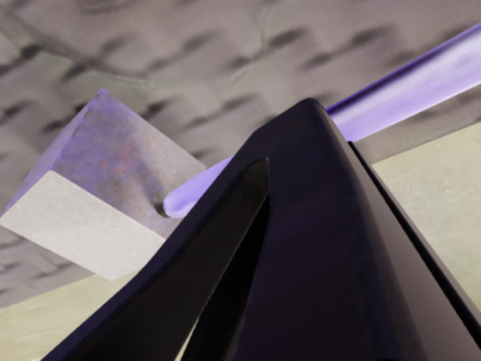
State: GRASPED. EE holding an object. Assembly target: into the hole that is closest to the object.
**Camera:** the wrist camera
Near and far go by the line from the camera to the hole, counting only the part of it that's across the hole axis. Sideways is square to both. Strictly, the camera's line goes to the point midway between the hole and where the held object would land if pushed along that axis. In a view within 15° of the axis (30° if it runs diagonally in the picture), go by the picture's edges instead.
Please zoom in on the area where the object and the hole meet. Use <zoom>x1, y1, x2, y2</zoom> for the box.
<zoom>120, 160, 220, 260</zoom>
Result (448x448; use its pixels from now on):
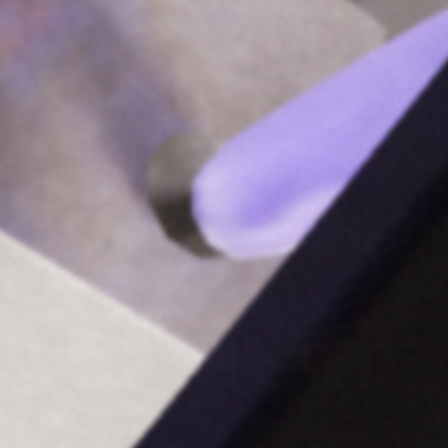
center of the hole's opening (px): x=206, y=196
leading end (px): x=229, y=211
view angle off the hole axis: 41°
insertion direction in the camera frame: [-0.69, 0.37, 0.62]
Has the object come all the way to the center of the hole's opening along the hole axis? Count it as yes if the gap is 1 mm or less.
no
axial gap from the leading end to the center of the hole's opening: 3 mm
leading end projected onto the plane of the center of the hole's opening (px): x=194, y=231
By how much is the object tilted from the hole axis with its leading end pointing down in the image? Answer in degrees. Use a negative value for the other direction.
-2
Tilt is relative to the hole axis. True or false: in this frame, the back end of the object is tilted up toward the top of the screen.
False
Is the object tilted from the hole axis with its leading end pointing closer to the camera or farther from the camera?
farther
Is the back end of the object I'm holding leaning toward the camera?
Yes.
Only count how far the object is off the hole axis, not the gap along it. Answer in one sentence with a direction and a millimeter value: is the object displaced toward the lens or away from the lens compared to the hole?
It is displaced 2 mm toward the lens.
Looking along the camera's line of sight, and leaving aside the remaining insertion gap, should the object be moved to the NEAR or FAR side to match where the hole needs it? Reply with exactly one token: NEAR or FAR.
FAR
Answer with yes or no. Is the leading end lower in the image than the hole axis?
yes
